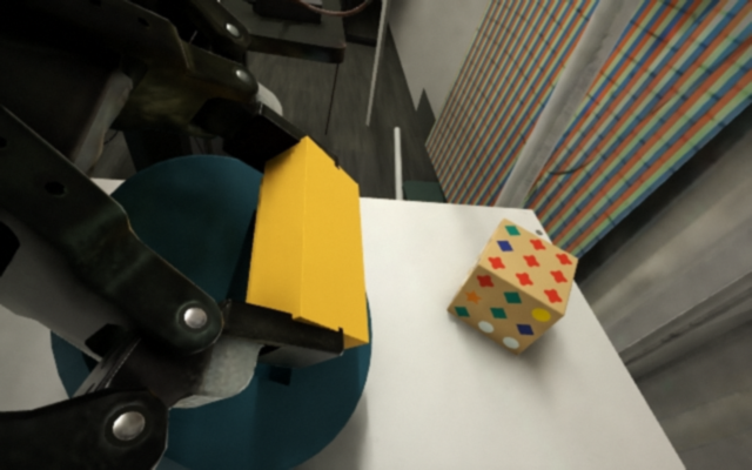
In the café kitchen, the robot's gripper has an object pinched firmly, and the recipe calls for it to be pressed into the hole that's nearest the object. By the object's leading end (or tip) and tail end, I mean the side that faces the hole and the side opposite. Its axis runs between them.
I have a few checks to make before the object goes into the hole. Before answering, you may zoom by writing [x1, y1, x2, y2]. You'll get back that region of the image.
[50, 90, 430, 470]
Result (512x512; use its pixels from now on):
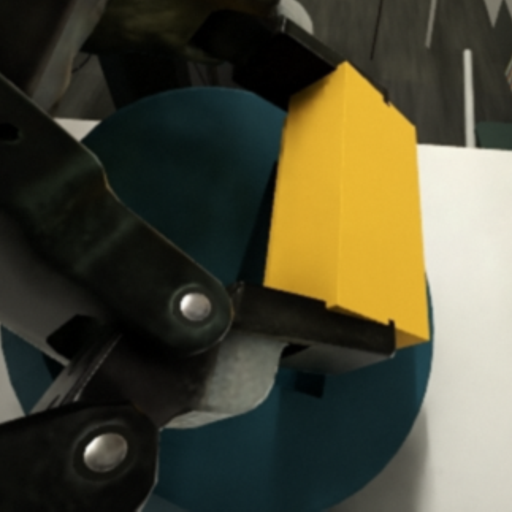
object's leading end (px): (311, 224)
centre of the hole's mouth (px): (296, 270)
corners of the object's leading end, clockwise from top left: (283, 112), (347, 159), (342, 348), (257, 323)
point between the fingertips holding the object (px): (384, 223)
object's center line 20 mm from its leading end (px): (373, 199)
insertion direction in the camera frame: [-0.75, 0.41, 0.51]
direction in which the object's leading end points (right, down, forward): [-0.86, 0.33, 0.40]
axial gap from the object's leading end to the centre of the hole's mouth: 20.4 mm
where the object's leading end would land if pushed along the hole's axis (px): (266, 252)
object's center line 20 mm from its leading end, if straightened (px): (363, 192)

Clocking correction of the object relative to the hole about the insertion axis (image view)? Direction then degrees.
CW 9.3 deg

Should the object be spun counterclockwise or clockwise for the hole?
Clockwise

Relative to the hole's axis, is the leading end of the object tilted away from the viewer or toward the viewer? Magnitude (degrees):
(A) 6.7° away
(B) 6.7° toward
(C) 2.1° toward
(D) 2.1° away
B

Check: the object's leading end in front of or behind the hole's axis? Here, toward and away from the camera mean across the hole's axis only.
in front

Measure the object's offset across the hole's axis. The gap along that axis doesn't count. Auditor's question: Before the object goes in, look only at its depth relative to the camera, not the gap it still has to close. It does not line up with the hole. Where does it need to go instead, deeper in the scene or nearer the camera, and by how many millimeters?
Deeper in the scene, 5.7 mm

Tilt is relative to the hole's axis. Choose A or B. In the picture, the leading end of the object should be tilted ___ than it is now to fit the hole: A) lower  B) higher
A

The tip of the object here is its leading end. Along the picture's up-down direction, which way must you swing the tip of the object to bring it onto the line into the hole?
Downward
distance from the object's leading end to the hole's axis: 10.4 mm
